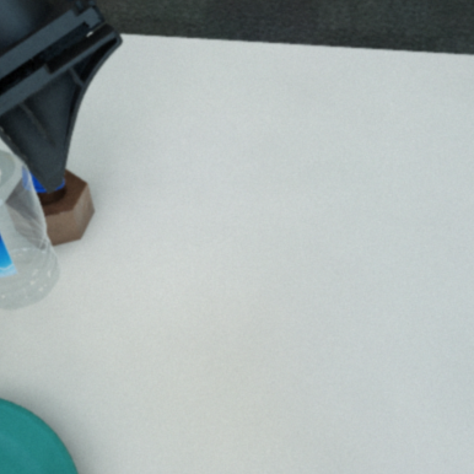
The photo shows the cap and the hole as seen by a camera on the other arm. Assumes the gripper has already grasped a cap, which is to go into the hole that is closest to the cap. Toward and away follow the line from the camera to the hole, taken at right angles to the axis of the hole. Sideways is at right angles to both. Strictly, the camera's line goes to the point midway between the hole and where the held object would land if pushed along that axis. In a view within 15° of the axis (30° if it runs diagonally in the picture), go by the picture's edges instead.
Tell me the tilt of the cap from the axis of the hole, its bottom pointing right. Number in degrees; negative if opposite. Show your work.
Bottom at (43, 184)
10 mm back along its center line: (42, 171)
If it were straight, that would be at (40, 174)
The difference has a component of 2.9 px right
At about 1.39 px/mm, that's 2.9 / 1.39 = 2.1 mm
Its back end leans asin(2.1 / 10) = 12° that way, so its bottom points left
Answer: -12

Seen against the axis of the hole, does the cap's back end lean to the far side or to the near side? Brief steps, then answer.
Bottom at (43, 184)
10 mm back along its center line: (42, 171)
If it were straight, that would be at (40, 174)
The difference has a component of 2.1 px to the far side
At about 0.82 px/mm, that's 2.1 / 0.82 = 2.6 mm
Its back end leans asin(2.6 / 10) = 15° that way, so its bottom points to the near side
Answer: far side

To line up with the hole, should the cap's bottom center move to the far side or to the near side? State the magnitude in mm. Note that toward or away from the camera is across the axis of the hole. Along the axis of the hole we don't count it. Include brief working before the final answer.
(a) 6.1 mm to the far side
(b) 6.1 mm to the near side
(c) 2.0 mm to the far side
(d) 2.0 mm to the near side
Bottom at (43, 184), hole at (46, 192)
Gap along the axis ≈ 12.7 mm
Pushed straight in, it lands at (47, 196)
Its miss has a component of 5.0 px to the near side
Scale that way ≈ 0.82 px/mm
Offset = 5.0 / 0.82 = 6.1 mm
Answer: a
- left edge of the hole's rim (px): (26, 197)
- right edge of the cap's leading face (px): (64, 182)
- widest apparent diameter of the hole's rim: 41 px
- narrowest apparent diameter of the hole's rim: 25 px
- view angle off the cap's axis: 68°
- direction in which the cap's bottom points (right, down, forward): [-0.06, 0.89, 0.45]
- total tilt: 19°
